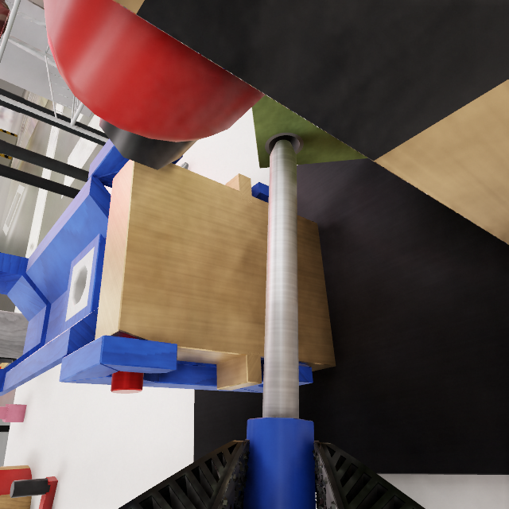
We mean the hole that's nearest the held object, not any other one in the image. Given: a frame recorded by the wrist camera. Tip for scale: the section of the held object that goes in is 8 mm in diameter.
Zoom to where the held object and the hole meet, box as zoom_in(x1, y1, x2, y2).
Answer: zoom_in(240, 90, 380, 230)
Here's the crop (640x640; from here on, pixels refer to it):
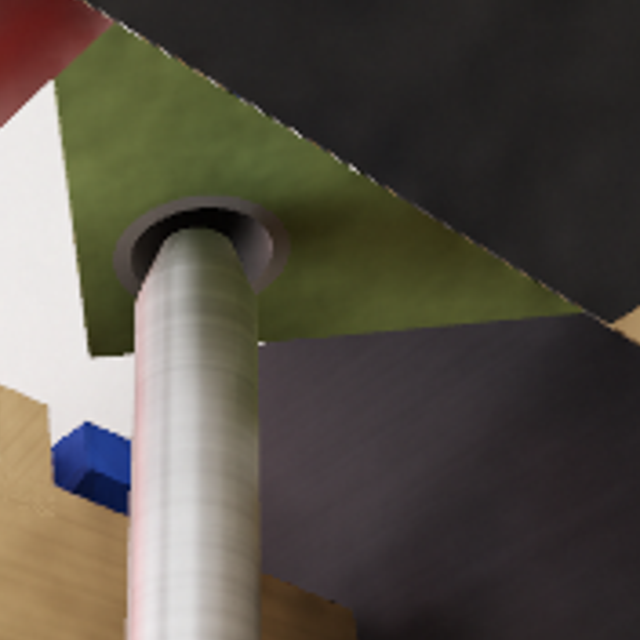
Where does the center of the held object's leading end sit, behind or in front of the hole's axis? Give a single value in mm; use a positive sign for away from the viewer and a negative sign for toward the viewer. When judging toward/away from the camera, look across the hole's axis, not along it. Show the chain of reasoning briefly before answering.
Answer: Leading end at [197, 250], hole at [201, 255]
Gap along the axis ≈ 2.7 mm
Pushed straight in, it lands at [194, 219]
Its miss has a component of 37.1 px toward the viewer
Scale that way ≈ 9.61 px/mm
Offset = 37.1 / 9.61 = 3.9 mm
So: -3.9
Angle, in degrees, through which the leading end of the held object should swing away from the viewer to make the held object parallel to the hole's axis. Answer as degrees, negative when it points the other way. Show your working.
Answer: If it were straight, the held object would be seen about 51° from end-on
It's seen about 47° from end-on
Its rear end leans 51 - 47 = 4° toward the viewer, so its leading end points away from the viewer
So: -4
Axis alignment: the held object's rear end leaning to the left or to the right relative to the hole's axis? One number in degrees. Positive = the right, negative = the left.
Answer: -5
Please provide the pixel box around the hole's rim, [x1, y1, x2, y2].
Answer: [130, 207, 272, 300]
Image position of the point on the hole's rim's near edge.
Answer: [196, 208]
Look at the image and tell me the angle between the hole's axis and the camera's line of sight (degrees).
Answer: 51
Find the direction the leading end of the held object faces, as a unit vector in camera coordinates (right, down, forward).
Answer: [0.04, -0.88, 0.47]
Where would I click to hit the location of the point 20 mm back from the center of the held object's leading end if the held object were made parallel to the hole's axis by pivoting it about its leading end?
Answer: [221, 505]
